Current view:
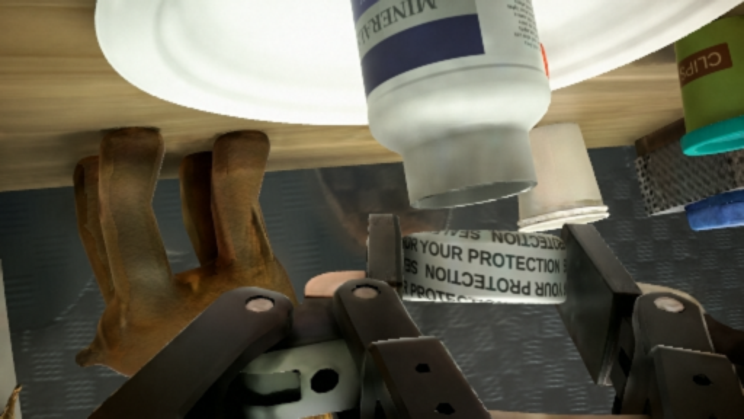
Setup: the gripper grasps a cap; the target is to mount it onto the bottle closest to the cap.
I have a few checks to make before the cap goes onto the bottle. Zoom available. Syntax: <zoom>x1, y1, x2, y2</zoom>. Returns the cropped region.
<zoom>370, 100, 610, 340</zoom>
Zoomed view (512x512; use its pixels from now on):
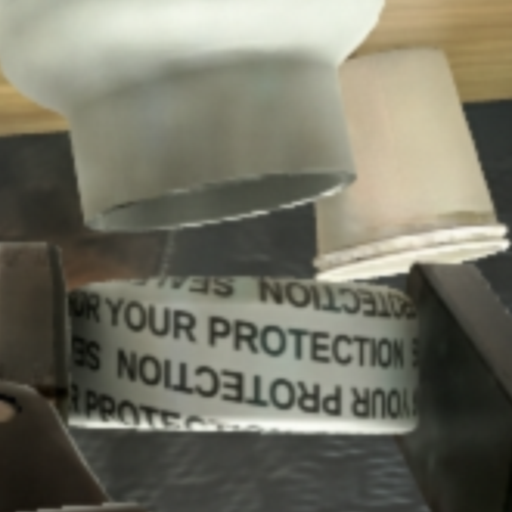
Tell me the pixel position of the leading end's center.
(233,291)
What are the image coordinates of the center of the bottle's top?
(220,203)
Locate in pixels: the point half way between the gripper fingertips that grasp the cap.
(224,329)
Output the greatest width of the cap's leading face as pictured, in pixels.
352 px
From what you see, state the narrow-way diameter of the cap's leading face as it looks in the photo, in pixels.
29 px
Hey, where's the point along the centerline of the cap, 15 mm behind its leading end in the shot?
(233,426)
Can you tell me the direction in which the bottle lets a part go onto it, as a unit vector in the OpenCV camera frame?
[-0.15, -0.98, 0.15]
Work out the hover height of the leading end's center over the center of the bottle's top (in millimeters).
11.0 mm
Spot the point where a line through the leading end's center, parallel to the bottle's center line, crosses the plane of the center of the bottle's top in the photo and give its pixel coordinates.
(217,196)
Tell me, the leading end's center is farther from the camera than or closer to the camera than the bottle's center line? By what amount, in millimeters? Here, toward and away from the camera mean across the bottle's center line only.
Can't tell exactly from this view: probably between 9.0 mm closer and 2.0 mm farther. I'd look again from closer, or from another side.
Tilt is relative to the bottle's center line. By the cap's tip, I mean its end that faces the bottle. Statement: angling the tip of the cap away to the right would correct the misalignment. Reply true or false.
false
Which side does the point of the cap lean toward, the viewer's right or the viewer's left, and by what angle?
The viewer's right, 10°
